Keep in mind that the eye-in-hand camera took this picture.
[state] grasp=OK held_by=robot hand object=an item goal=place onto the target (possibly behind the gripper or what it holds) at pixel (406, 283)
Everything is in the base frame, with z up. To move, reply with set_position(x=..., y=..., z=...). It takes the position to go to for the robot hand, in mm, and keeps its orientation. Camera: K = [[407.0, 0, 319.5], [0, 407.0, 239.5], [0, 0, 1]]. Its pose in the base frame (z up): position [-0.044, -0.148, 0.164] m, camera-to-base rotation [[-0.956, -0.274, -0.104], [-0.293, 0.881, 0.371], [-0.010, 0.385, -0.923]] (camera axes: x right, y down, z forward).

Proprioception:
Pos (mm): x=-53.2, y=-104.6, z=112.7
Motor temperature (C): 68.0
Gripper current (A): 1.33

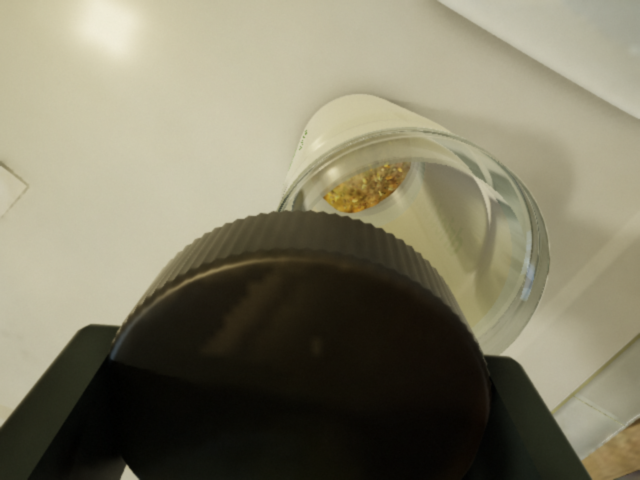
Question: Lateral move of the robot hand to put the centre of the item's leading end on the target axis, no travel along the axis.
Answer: set_position(x=-65.6, y=-120.5, z=112.7)

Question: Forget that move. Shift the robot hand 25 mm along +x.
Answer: set_position(x=-28.2, y=-104.6, z=112.7)
